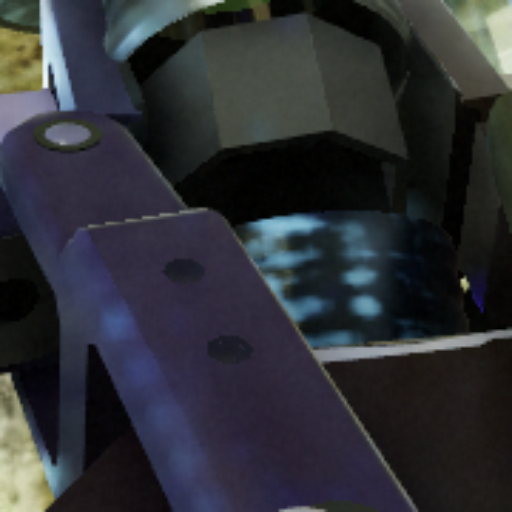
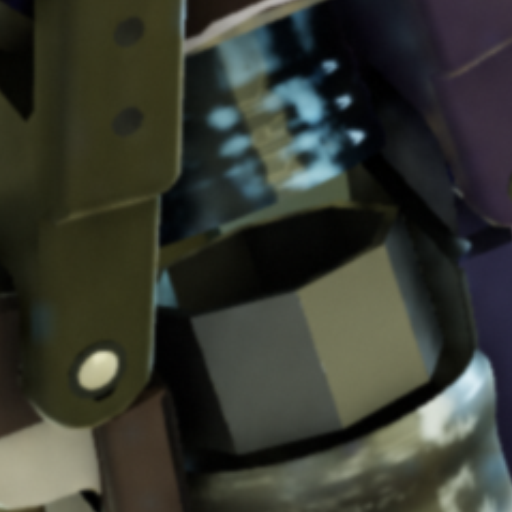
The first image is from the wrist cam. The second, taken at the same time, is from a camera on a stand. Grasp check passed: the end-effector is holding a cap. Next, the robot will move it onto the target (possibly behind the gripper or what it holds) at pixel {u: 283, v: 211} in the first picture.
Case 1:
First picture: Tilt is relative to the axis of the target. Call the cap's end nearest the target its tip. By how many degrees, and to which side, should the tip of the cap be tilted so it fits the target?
3° to the left
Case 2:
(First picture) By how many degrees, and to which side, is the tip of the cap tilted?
3° to the right
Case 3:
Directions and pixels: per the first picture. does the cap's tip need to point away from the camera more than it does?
yes
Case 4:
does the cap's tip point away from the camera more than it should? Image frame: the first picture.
no
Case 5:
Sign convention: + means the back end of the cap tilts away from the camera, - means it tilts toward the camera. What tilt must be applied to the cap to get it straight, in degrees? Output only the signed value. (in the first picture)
-10
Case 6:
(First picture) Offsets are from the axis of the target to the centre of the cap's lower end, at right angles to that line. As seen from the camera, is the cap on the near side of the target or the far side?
far
